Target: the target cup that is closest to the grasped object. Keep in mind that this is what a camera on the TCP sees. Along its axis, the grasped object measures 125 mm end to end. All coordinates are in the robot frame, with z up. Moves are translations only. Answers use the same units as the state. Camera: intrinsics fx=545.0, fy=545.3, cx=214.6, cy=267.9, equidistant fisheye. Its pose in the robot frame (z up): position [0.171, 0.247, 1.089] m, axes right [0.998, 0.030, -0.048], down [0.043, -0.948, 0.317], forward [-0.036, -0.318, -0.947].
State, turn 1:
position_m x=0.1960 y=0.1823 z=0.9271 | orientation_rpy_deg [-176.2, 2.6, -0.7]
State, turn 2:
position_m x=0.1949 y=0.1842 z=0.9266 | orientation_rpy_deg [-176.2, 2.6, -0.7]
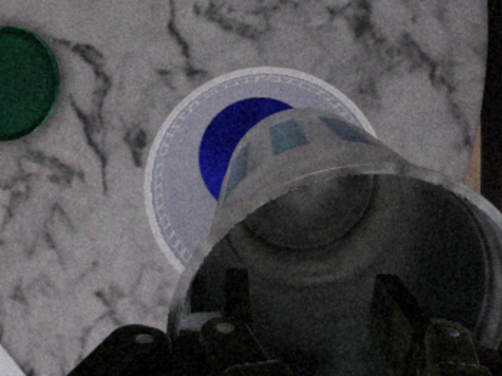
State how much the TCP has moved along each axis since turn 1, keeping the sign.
x=-0.0011 y=0.0019 z=-0.0005
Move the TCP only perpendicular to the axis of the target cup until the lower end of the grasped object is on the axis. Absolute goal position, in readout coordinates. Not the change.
x=0.1800 y=0.1762 z=0.9266
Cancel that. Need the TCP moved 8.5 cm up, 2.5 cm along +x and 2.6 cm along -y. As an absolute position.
x=0.2199 y=0.1582 z=1.0116
